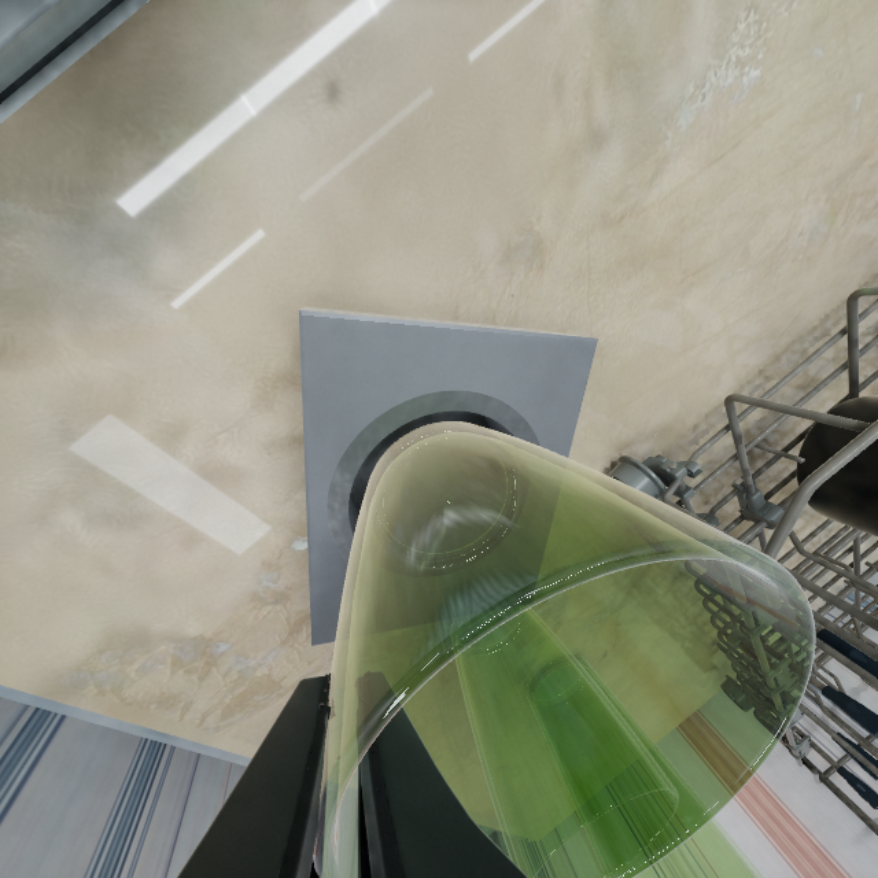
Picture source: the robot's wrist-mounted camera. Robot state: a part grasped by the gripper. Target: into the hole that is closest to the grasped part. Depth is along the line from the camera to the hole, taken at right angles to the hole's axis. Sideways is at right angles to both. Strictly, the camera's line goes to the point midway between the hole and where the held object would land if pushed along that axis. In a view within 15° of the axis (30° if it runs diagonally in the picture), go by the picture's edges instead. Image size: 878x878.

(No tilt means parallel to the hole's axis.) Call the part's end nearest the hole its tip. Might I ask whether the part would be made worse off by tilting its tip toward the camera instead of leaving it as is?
No
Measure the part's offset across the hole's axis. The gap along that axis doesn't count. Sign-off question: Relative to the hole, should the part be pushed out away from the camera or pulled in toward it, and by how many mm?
Out away from the camera, 5.3 mm
